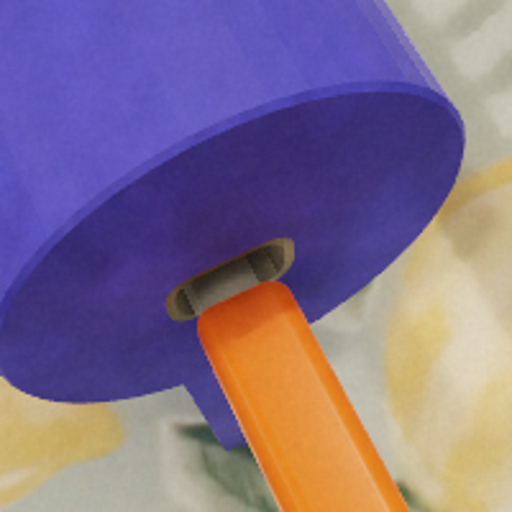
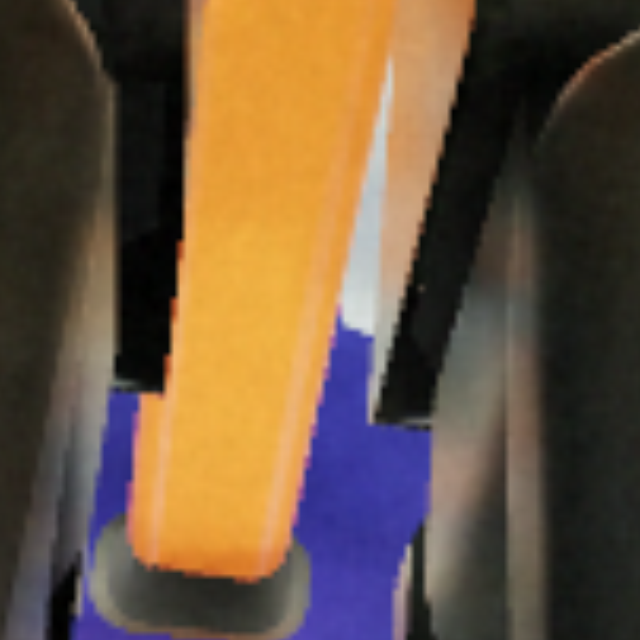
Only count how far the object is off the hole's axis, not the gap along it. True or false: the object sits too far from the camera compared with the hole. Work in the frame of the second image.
True
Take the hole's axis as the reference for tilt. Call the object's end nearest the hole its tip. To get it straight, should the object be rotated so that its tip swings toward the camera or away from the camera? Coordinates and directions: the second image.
Toward the camera
